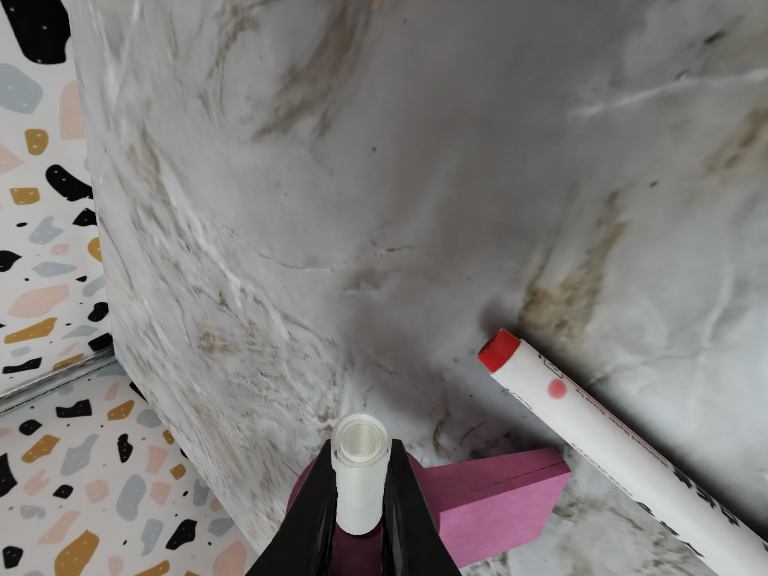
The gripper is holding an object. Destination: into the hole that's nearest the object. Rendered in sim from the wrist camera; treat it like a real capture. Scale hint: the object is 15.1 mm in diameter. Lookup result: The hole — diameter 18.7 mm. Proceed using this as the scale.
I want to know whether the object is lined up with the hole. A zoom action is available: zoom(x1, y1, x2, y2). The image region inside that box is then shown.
zoom(260, 346, 490, 576)
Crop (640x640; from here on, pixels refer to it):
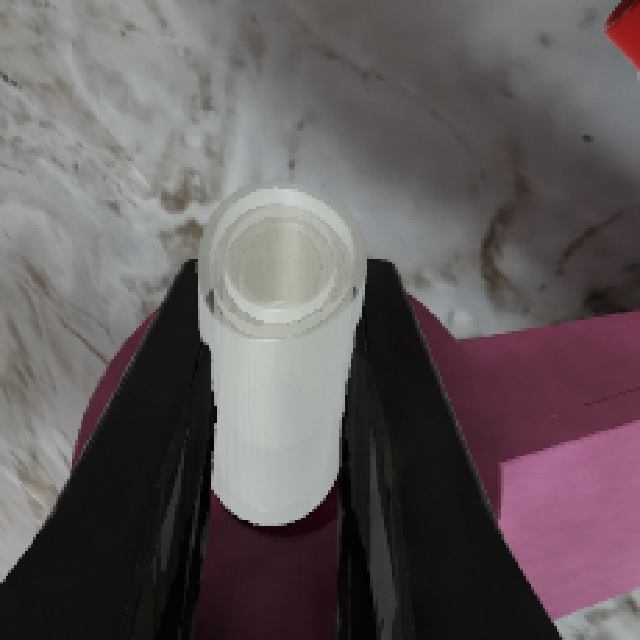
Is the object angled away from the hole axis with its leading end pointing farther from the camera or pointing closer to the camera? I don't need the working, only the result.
farther
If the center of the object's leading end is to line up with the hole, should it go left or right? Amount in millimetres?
right, 1.7 mm
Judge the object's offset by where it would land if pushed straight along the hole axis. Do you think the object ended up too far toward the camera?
Yes
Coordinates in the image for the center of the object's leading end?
(273,443)
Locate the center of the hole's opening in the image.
(288,440)
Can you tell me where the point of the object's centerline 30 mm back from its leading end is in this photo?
(279,292)
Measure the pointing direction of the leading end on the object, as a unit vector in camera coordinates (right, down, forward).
[-0.06, 0.83, 0.55]
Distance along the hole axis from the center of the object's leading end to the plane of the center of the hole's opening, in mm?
2.3 mm
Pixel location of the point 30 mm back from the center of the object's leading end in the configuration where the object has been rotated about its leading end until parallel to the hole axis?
(272,261)
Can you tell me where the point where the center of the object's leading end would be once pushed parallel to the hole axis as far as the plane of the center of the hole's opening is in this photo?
(273,455)
